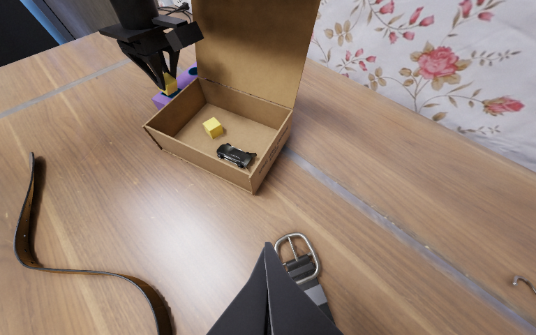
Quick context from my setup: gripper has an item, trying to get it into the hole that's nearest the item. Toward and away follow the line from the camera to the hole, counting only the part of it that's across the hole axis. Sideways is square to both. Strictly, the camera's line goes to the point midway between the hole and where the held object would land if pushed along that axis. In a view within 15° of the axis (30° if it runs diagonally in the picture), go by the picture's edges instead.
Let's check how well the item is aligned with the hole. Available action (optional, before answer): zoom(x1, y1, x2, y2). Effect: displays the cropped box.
zoom(130, 40, 230, 140)
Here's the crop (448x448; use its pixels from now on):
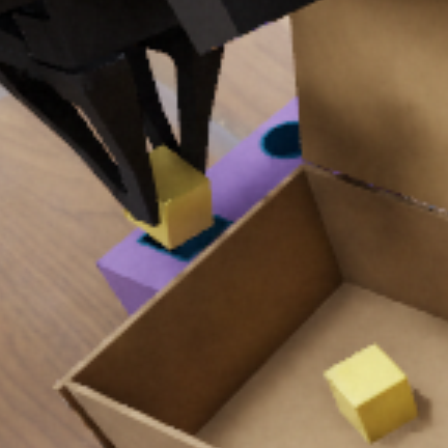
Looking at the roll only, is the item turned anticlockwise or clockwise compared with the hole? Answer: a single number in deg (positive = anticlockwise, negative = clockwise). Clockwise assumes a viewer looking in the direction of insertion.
-3
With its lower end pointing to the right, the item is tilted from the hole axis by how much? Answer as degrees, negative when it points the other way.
-16
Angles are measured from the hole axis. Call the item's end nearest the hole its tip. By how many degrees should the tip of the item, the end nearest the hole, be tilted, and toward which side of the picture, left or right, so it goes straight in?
16° to the right
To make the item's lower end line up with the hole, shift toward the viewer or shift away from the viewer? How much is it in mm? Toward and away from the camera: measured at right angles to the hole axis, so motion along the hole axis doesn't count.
Unclear from this view: somewhere between 4 mm toward and 5 mm away. I'd look again from closer, or from another side.
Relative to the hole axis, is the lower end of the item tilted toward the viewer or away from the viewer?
Away
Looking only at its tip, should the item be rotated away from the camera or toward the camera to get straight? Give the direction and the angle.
Toward the camera, 12°
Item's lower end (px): (169, 221)
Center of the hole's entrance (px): (184, 231)
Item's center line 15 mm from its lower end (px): (166, 193)
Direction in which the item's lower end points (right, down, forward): [-0.34, 0.45, 0.83]
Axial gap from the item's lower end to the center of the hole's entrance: 8 mm
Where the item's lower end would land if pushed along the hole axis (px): (178, 236)
